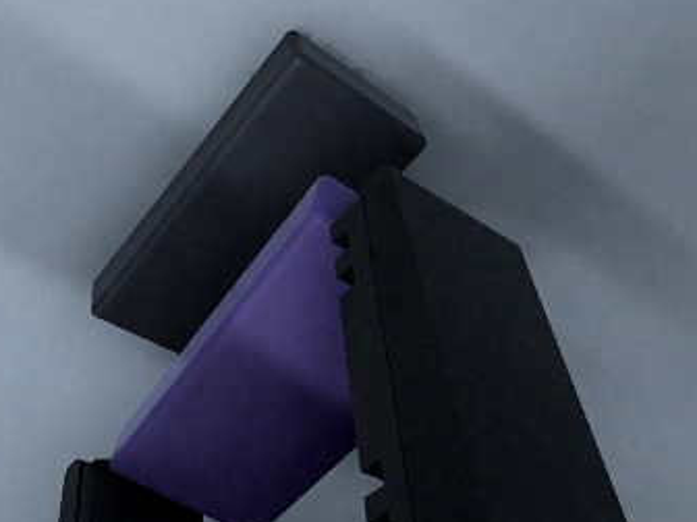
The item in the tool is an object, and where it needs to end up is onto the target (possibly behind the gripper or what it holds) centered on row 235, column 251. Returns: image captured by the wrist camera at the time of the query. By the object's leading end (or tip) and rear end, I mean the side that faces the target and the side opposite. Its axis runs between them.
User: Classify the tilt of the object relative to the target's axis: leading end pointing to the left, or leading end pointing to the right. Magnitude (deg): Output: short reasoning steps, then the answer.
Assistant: Leading end at x=288, y=360
10 mm back along its center line: x=274, y=429
If it were straight, that would be at x=300, y=431
The difference has a component of 24.5 px to the left
At about 10.26 px/mm, that's 24.5 / 10.26 = 2.4 mm
Its rear end leans asin(2.4 / 10) = 14° that way, so its leading end points to the right
=> 14° right
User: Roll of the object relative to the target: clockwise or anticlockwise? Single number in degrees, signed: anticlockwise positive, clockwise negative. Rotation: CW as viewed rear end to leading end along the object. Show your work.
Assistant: Across its leading end, its midline runs from x=207, y=315 to x=364, y=402
Matched to the target, that would run from x=212, y=309 to x=359, y=407
So it's rolled about 6° anticlockwise
=> 6
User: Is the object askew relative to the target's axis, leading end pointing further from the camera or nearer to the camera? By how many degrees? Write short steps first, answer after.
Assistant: If it were straight, the object would be seen about 45° from end-on
It's seen about 43° from end-on
Its rear end leans 45 - 43 = 2° nearer to the camera, so its leading end points further from the camera
=> 2° further
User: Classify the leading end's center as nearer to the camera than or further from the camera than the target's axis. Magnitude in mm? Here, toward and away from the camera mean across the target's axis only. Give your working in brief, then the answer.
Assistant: Leading end at x=288, y=360, target at x=251, y=235
Gap along the axis ≈ 21.0 mm
Pushed straight on, it lands at x=269, y=239
Its miss has a component of 6.8 px further from the camera
Scale that way ≈ 6.7 px/mm
Offset = 6.8 / 6.7 = 1.0 mm
=> 1.0 mm further
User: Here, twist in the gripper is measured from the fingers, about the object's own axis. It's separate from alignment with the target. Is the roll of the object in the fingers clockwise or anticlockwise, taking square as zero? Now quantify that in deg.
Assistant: 6° anticlockwise
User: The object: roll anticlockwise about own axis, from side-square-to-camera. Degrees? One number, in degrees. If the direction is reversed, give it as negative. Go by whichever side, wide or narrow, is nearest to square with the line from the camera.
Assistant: -24
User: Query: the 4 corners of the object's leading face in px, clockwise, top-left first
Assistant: x=323, y=167, x=496, y=277, x=263, y=498, x=120, y=427
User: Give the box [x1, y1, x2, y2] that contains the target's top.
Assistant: [85, 49, 434, 376]
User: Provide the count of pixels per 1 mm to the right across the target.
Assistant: 8.3
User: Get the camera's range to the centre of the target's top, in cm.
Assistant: 11.5 cm
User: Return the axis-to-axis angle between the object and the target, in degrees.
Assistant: 14
